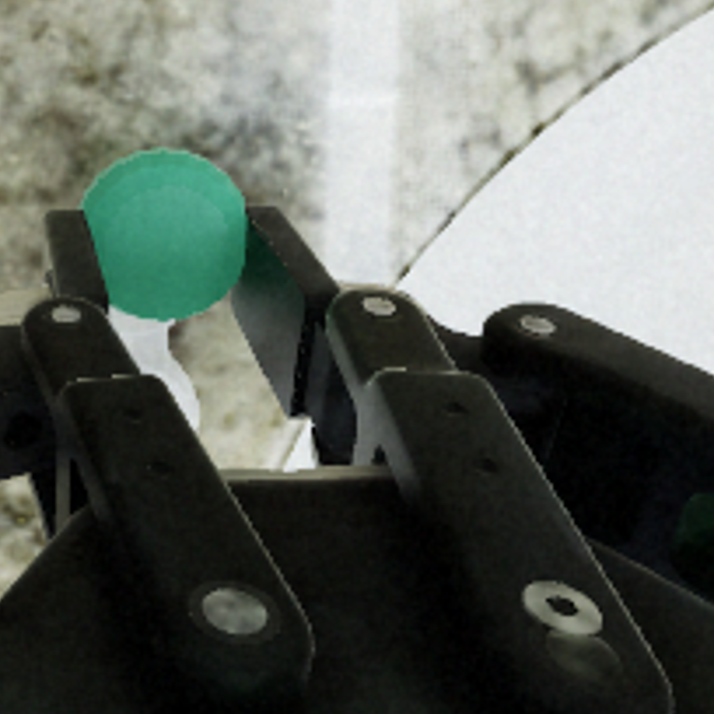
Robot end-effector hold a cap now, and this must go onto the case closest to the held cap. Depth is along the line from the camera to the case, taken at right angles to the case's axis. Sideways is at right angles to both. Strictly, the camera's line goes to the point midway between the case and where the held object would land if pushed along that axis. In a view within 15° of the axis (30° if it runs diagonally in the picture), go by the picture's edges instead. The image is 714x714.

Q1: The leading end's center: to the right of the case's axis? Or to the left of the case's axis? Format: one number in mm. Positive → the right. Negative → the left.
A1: 7.7
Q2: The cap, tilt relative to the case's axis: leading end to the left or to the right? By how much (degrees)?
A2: 1° left
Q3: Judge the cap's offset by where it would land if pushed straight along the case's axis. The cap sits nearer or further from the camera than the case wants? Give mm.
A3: Nearer, 9.3 mm.
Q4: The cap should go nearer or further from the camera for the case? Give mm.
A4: Further, 9.3 mm.
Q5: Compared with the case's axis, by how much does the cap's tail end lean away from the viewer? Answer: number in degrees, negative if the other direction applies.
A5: -1
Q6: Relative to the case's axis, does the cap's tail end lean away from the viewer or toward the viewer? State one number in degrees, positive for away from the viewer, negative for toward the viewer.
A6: -1
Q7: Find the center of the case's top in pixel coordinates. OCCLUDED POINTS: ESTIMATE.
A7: (131, 275)
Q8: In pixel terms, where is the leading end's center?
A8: (159, 231)
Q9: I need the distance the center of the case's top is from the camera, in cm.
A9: 18.5 cm
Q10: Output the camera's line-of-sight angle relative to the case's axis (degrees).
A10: 19
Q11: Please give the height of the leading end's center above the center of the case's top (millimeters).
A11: 8.3
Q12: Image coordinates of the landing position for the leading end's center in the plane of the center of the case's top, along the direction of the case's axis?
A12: (154, 220)
